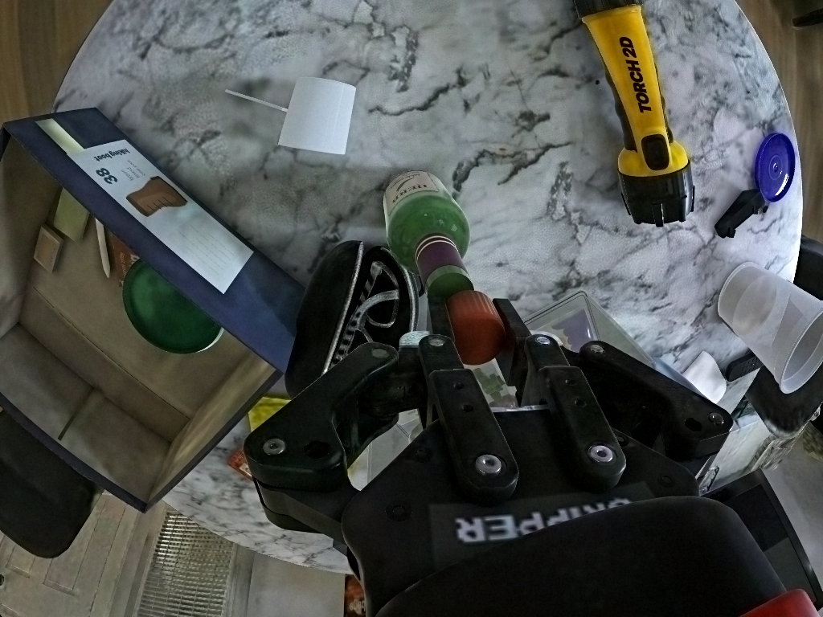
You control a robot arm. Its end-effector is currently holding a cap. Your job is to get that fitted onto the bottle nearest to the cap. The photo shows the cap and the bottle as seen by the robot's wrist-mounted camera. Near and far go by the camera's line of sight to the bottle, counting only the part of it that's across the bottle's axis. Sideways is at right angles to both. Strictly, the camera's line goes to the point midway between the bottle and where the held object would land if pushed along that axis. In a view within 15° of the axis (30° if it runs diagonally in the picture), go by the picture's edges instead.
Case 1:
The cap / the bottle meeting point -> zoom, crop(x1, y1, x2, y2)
crop(400, 240, 540, 380)
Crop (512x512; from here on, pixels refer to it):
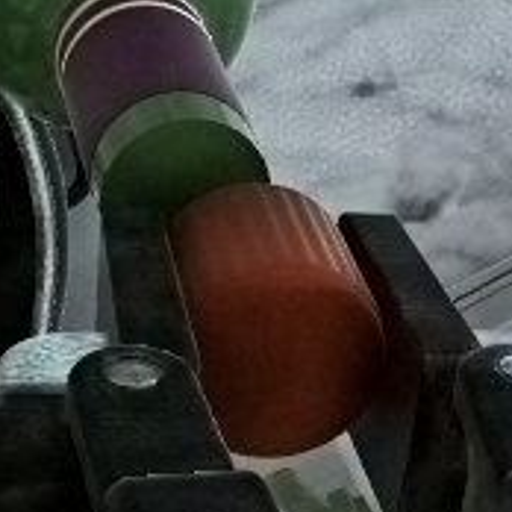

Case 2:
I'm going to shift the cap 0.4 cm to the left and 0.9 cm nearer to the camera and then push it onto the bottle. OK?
No. Tilt the cap's rear end 5.1 degrees further from the camera, pivoting on its leading end. Then make that move, and slide it straight on.
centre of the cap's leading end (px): (247, 275)
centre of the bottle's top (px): (186, 198)
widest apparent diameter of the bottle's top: 176 px
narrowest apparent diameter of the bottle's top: 151 px
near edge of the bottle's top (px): (156, 125)
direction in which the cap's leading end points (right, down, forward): [-0.03, -0.43, 0.90]
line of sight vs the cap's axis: 28.5 degrees
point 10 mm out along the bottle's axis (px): (201, 240)
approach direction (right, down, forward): [-0.08, -0.50, 0.86]
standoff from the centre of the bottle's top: 0.6 cm
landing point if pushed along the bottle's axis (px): (238, 251)
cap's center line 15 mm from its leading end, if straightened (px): (276, 346)
